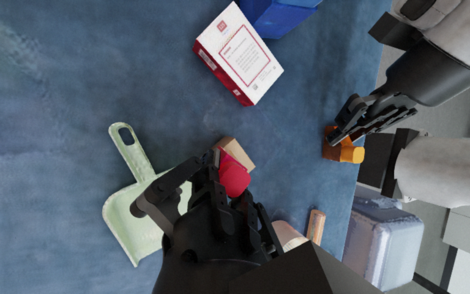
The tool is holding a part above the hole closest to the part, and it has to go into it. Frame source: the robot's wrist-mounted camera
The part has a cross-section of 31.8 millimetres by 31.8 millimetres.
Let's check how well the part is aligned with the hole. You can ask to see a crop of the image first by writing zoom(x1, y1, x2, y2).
zoom(160, 130, 260, 230)
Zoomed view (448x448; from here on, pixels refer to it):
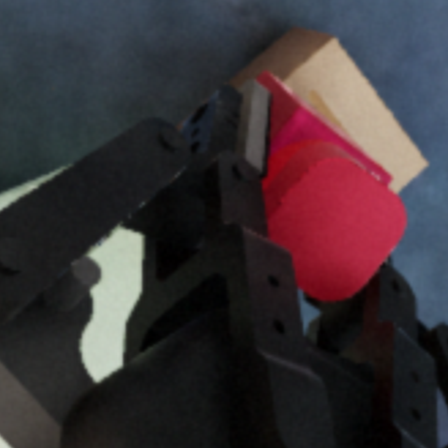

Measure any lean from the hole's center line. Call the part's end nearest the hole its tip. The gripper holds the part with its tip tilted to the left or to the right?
The tip is tilted to the right.

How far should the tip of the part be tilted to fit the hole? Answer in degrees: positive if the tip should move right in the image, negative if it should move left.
-4°

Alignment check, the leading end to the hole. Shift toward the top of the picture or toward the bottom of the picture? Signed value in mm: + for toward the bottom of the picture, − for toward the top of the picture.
8.2

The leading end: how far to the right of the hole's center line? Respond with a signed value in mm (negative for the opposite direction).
-11.9

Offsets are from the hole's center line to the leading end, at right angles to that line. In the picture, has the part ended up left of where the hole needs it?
Yes

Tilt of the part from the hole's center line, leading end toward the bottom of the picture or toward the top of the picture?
Up

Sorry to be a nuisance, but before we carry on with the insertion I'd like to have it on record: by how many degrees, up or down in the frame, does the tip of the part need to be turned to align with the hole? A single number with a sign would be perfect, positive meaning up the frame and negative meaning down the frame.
-5°

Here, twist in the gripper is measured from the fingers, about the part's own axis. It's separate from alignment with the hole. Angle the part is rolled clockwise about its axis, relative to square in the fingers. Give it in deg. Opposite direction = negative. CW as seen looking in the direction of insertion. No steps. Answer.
-1

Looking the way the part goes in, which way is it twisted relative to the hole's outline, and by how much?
Counterclockwise, 13°

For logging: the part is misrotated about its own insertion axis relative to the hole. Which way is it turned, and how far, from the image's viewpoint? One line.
counterclockwise 13 degrees
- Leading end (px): (271, 145)
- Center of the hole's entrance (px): (304, 165)
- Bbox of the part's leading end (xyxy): [191, 68, 346, 218]
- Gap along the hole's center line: 5.6 mm
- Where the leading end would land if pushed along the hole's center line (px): (265, 141)
